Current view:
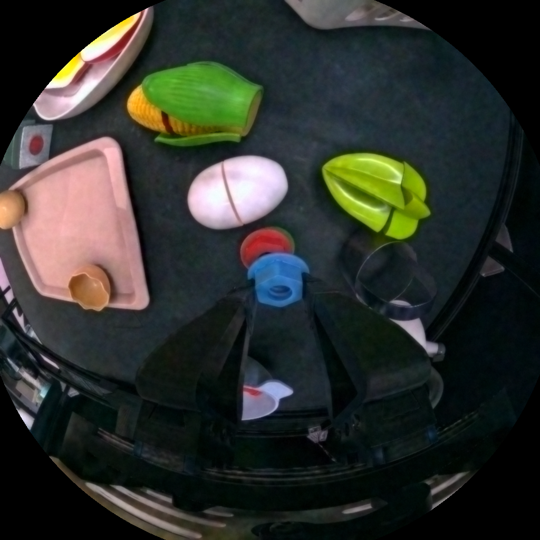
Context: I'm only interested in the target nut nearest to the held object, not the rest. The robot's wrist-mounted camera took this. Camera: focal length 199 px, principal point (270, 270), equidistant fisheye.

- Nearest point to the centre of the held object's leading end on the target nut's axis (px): (269, 272)
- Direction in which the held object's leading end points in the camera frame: [-0.02, -0.72, 0.70]
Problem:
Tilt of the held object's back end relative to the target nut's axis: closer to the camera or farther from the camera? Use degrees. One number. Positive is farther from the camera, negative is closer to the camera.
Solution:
14
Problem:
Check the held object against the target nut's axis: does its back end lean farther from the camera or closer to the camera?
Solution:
Farther
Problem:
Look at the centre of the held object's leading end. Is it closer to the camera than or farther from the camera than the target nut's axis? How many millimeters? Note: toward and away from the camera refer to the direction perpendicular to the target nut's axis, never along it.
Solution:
2.2 mm farther
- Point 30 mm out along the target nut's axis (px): (271, 292)
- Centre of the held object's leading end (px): (278, 274)
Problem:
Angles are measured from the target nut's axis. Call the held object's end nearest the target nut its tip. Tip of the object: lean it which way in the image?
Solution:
Left
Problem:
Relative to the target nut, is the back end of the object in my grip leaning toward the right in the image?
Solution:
No
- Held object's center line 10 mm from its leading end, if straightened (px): (280, 285)
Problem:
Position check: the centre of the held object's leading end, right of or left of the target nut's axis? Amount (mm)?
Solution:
4.9 mm right
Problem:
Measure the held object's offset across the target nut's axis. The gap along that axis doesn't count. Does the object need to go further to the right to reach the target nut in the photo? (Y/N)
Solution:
N
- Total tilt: 15°
